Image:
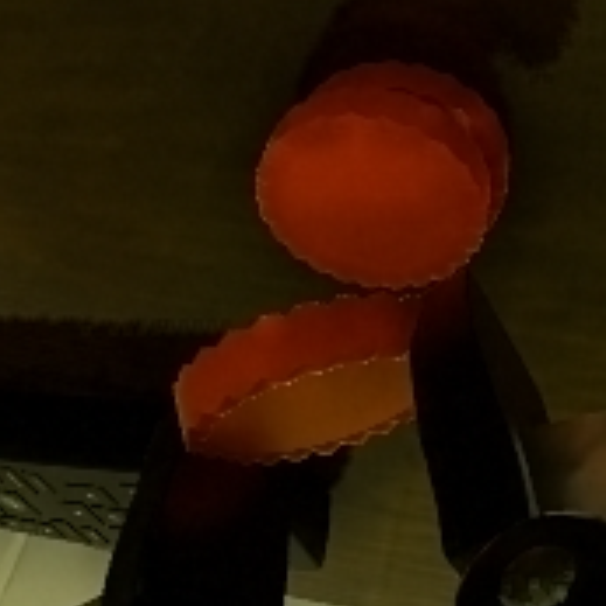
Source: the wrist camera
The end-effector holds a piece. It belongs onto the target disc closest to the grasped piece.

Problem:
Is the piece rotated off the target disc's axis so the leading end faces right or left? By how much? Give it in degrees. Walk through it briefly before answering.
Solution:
Leading end at (310, 361)
10 mm back along its center line: (334, 442)
If it were straight, that would be at (287, 435)
The difference has a component of 47.4 px right
At about 9.23 px/mm, that's 47.4 / 9.23 = 5.1 mm
Its back end leans asin(5.1 / 10) = 31° that way, so its leading end points left
So: left, 31°
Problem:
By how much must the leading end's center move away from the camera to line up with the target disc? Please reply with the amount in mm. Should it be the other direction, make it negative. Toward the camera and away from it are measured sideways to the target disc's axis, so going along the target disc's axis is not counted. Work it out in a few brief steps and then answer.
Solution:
Leading end at (310, 361), target disc at (368, 212)
Gap along the axis ≈ 25.0 mm
Pushed straight on, it lands at (355, 212)
Its miss has a component of 3.7 px away from the camera
Scale that way ≈ 5.23 px/mm
Offset = 3.7 / 5.23 = 0.7 mm
So: -0.7
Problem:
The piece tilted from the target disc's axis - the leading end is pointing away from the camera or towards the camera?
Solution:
towards
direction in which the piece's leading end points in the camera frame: [-0.26, -0.81, 0.52]
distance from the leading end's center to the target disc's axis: 1.8 mm
